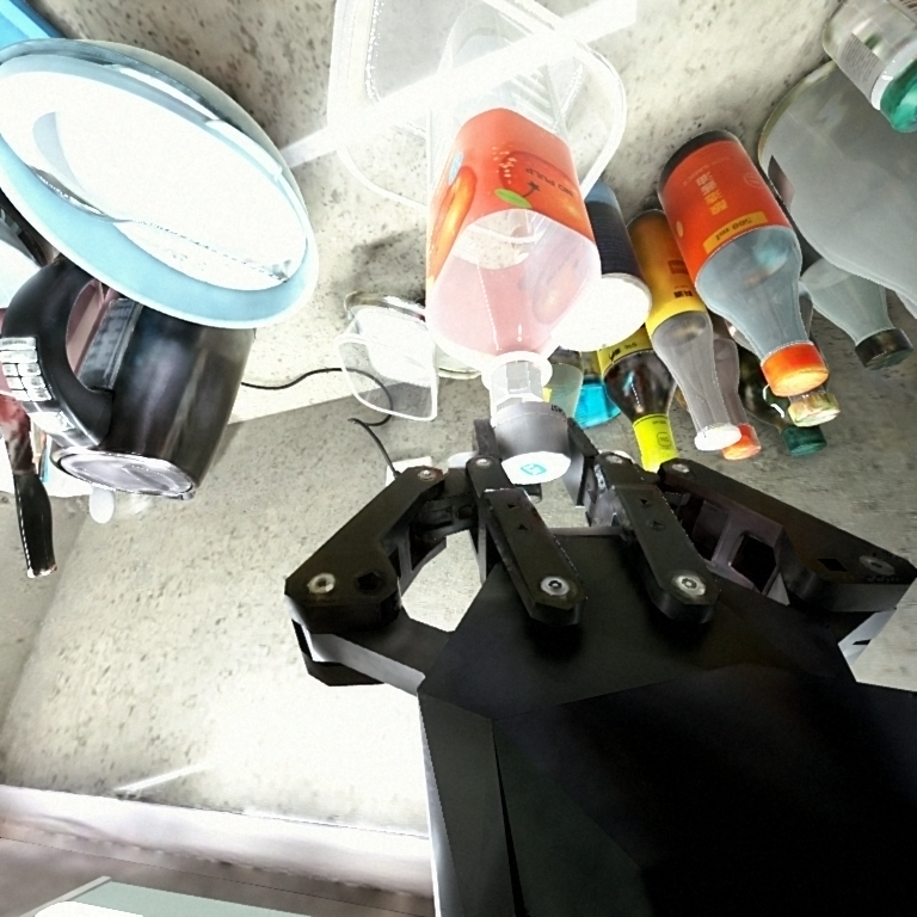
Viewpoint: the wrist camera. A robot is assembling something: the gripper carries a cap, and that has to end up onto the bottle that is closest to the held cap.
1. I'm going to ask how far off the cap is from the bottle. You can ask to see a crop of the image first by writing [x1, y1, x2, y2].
[420, 320, 600, 500]
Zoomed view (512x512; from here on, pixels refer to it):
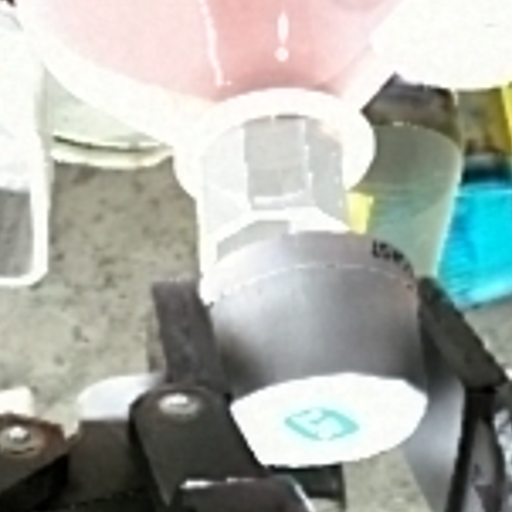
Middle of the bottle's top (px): [276, 253]
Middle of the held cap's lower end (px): [303, 288]
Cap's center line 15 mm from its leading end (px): [315, 379]
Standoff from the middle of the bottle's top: 15.0 mm
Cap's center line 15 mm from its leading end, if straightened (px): [313, 380]
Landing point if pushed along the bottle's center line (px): [293, 203]
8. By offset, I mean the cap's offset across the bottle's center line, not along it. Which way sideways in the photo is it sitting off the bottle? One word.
right
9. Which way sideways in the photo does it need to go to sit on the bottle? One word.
left
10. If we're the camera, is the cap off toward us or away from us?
toward us
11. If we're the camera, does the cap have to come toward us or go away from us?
away from us
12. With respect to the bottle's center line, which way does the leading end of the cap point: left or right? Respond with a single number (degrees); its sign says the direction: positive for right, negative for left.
-1
